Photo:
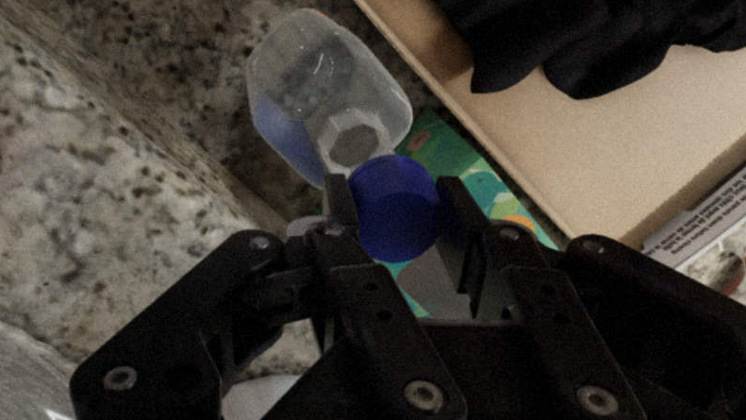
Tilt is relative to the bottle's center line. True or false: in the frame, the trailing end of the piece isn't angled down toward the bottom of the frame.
False

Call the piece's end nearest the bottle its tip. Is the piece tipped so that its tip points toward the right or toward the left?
Its tip points toward the right.

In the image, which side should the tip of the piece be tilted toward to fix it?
Left

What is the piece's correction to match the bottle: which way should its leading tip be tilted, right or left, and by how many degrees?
Left, 6 degrees

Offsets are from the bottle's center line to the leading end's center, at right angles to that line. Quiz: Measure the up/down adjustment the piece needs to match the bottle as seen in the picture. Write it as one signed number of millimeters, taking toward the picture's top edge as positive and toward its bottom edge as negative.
+9.1 mm

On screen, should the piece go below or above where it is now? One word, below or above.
above

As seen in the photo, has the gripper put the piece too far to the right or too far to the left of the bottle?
It has put it too far to the right.

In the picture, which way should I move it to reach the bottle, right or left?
left
